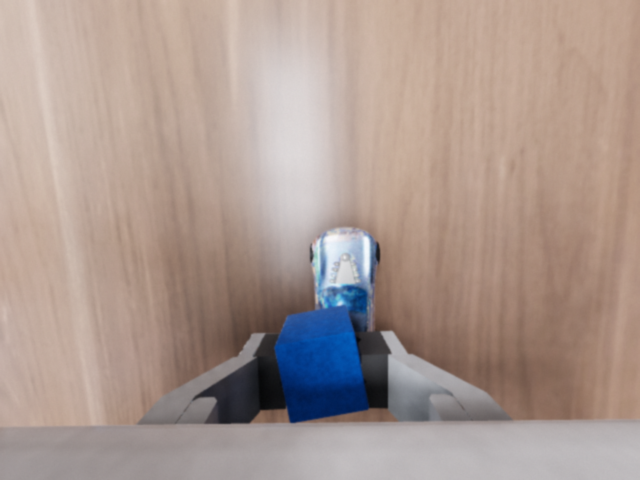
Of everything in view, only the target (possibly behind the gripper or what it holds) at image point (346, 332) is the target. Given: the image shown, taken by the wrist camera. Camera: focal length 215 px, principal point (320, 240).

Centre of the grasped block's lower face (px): (322, 338)
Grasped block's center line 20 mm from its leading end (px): (321, 368)
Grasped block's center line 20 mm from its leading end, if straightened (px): (318, 372)
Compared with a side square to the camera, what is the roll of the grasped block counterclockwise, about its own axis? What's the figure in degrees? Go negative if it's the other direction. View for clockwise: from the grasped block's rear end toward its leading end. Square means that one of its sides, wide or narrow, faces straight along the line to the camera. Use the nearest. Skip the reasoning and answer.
11
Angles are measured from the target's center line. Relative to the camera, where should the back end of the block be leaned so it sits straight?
Away from the camera
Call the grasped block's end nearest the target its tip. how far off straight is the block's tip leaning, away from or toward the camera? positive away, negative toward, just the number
+4°
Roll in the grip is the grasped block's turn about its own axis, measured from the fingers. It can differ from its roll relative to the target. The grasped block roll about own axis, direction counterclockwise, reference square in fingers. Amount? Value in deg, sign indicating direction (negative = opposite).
10
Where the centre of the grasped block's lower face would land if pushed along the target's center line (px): (323, 328)
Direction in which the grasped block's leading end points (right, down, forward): [0.01, -0.04, 1.00]
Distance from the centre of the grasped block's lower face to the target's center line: 10.5 mm
